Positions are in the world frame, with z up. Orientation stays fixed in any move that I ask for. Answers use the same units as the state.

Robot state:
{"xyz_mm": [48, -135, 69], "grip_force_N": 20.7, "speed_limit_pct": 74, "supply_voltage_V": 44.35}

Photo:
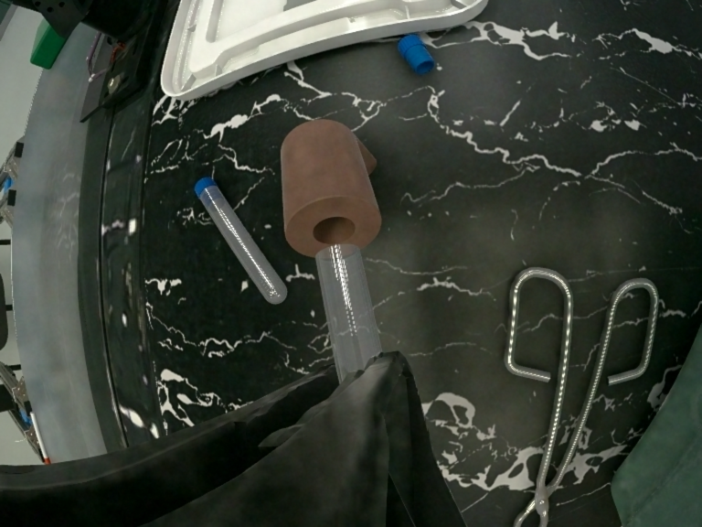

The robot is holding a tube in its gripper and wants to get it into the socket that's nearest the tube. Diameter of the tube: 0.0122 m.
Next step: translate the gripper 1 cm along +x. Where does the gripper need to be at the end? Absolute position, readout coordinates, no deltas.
[58, -135, 69]
